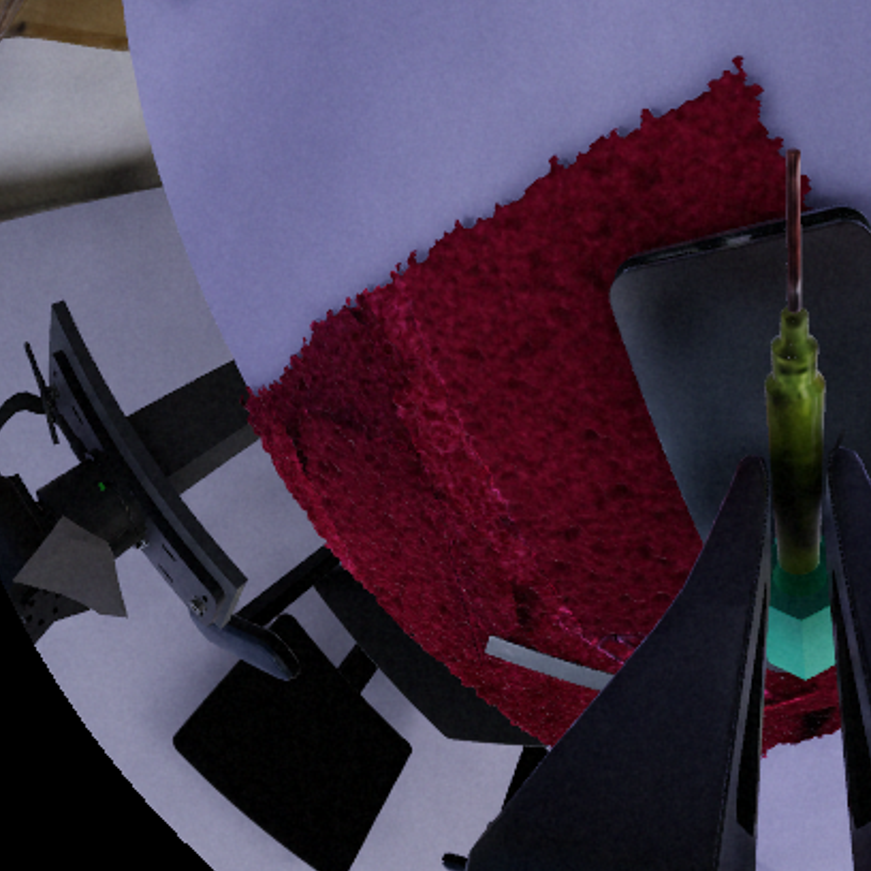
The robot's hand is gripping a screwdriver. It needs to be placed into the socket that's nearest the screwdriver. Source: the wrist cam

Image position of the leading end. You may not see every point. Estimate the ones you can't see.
[798, 559]

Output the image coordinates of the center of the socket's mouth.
[800, 574]

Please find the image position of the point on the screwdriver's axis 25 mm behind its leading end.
[796, 480]

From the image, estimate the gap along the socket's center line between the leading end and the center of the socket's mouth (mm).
2.3

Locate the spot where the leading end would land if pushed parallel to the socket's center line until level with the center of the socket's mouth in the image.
[799, 564]

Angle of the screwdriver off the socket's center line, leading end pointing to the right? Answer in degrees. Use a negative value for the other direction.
-1

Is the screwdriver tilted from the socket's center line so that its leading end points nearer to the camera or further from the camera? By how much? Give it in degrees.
6 degrees nearer

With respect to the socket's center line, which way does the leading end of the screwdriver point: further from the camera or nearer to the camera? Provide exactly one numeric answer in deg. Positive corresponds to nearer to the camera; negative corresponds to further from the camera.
+6

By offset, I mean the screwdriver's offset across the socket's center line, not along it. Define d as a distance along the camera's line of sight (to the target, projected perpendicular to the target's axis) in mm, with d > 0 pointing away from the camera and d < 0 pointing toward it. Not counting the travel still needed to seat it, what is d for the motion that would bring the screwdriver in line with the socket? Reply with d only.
-2.3
